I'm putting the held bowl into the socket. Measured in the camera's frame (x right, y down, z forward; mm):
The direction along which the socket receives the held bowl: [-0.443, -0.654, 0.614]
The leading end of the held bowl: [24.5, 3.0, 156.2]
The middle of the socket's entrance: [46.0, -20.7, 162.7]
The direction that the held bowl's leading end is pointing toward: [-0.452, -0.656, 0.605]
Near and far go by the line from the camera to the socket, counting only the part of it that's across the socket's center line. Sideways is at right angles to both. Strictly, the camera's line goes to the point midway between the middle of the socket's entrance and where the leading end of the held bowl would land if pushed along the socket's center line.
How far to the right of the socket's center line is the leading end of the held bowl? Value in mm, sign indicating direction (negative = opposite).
-30.0

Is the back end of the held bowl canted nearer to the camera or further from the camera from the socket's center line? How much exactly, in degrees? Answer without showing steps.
further, 1°

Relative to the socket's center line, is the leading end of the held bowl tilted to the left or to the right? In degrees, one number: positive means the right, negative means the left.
0
